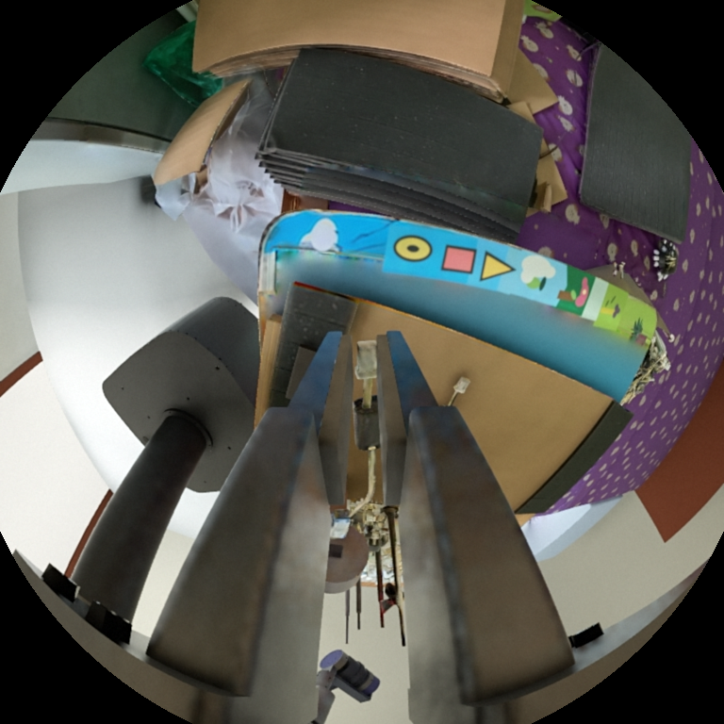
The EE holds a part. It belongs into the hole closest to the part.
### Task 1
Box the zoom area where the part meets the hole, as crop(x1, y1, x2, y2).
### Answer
crop(280, 470, 380, 570)
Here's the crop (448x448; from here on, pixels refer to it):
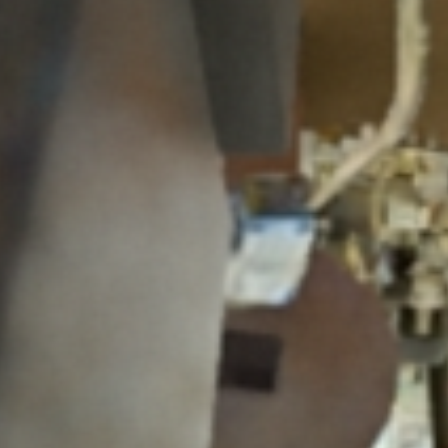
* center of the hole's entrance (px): (240, 360)
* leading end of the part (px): (252, 280)
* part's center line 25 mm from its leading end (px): (268, 209)
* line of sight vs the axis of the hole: 21°
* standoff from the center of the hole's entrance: 27.1 mm
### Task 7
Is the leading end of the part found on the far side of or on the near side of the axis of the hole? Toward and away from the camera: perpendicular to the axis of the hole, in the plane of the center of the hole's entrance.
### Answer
far side
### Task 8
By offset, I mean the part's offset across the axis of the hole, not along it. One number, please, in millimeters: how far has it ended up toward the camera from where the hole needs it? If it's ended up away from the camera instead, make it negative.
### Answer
-3.4 mm
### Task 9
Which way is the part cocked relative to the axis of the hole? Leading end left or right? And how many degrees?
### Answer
1° left
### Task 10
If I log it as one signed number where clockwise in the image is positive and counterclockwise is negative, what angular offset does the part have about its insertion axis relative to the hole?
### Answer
-16°
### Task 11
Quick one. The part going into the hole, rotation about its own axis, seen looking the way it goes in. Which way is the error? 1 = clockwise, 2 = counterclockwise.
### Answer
2
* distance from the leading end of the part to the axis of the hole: 3.4 mm
